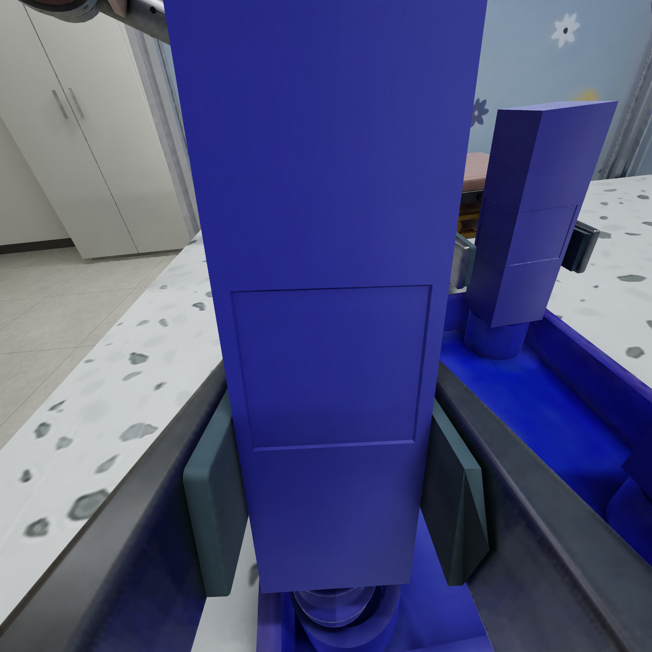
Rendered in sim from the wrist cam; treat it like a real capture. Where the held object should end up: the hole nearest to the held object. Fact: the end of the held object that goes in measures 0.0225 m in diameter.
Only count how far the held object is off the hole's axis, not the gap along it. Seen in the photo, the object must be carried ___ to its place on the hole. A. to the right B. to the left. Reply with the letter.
A
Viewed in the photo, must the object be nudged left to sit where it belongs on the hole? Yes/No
No
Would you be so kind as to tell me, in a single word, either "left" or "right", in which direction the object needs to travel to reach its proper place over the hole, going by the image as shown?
right
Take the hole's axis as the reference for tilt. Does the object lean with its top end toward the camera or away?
away
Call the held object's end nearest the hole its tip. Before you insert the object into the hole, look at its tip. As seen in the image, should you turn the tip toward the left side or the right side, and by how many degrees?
The right side, 7 degrees
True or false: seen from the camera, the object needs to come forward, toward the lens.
False
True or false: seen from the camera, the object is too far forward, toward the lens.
True
